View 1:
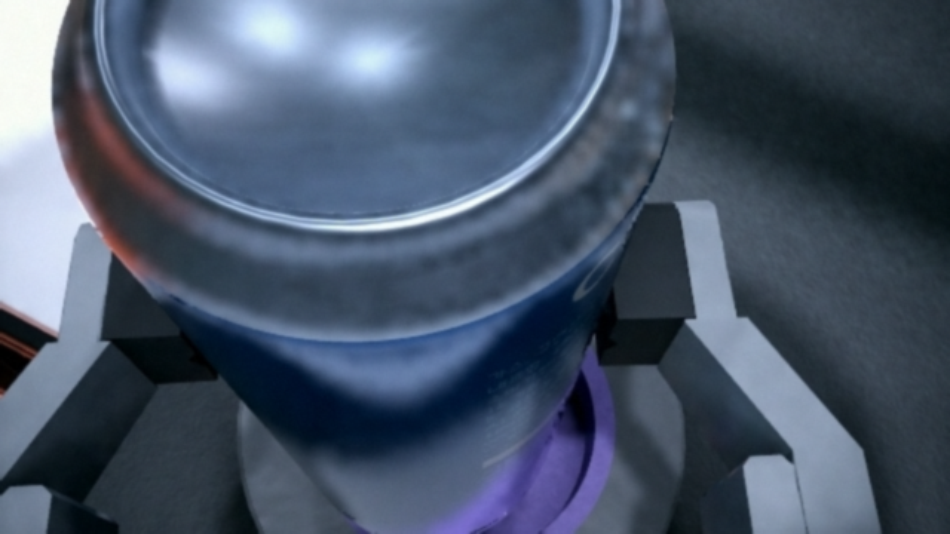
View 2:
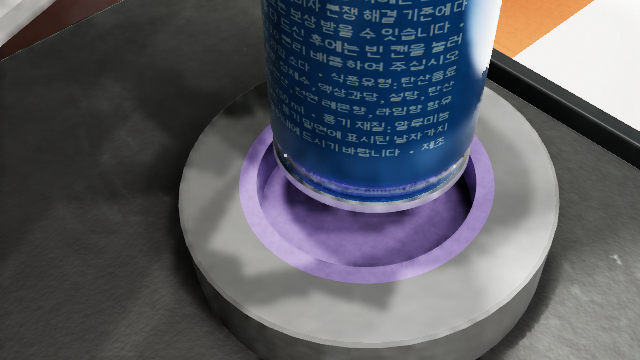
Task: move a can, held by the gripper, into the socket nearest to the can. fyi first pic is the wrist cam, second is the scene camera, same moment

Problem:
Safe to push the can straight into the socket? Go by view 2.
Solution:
Not yet. Swing the can's rear end 3 degrees left and 4 degrees toward the camera, pivoting on its leading end. Move the can 9 mm toward the camera. Then slide it straight in.
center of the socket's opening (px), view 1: [466, 417]
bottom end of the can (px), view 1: [427, 419]
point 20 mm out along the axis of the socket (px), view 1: [474, 394]
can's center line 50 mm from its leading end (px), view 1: [415, 344]
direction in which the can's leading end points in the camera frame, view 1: [-0.01, 0.40, 0.92]
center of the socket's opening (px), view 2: [365, 175]
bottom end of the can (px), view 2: [370, 141]
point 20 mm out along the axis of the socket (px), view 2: [364, 120]
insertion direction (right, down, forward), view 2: [0.06, 0.65, 0.76]
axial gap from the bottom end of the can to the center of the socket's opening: 4 mm
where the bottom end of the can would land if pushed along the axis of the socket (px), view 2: [370, 151]
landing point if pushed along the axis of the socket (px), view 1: [427, 423]
